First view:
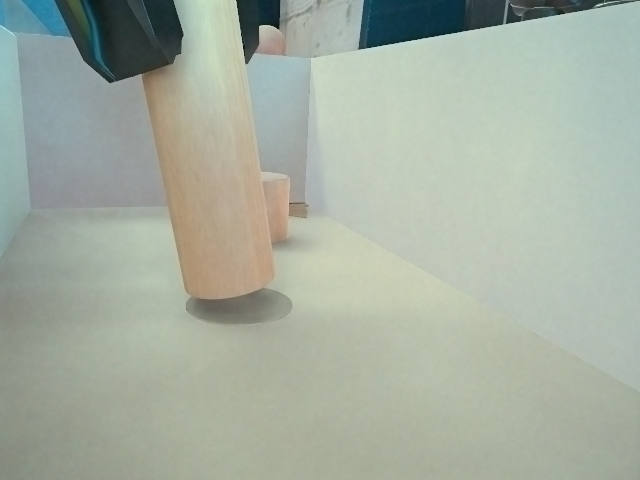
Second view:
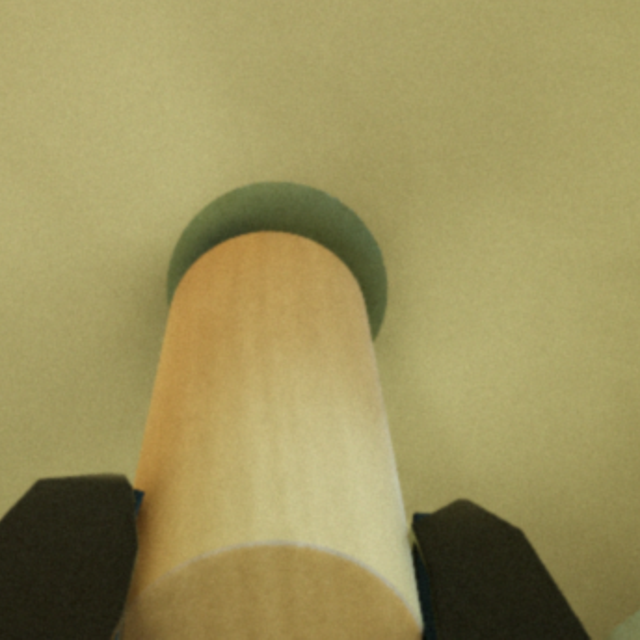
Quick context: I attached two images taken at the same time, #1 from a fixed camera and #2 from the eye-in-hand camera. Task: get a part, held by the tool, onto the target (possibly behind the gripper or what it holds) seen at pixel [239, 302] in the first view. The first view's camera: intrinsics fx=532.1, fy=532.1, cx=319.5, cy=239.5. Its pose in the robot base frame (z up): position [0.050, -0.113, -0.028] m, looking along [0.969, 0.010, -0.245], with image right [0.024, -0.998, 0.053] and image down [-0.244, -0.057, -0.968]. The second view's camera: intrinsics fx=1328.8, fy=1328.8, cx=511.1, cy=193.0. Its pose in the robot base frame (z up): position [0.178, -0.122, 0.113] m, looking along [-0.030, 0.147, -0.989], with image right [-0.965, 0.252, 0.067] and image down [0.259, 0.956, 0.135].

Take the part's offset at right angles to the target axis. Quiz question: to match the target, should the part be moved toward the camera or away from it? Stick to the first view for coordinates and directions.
Toward it
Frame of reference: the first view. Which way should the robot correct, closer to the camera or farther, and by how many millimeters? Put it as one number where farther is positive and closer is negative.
-2 mm
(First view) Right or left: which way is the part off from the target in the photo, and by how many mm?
Left, 3 mm
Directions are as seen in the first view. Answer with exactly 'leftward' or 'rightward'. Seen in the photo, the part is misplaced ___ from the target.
leftward
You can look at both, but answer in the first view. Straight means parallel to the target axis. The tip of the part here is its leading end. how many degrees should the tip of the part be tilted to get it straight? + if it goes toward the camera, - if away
+2°
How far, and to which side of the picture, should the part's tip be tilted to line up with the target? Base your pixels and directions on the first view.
10° to the left
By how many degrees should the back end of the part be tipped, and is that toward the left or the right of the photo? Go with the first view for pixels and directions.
10°, toward the right.
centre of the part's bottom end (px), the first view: (230, 281)
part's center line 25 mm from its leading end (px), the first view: (217, 206)
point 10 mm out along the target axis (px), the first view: (240, 273)
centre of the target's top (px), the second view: (277, 290)
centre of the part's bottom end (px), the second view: (269, 323)
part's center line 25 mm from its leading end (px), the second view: (268, 391)
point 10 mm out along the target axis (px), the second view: (270, 304)
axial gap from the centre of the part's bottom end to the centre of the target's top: 7 mm
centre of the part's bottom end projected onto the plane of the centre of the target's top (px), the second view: (273, 313)
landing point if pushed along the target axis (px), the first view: (230, 300)
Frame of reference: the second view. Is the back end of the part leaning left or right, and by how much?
Right, 6°
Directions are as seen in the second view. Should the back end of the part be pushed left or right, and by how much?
Left, 6°
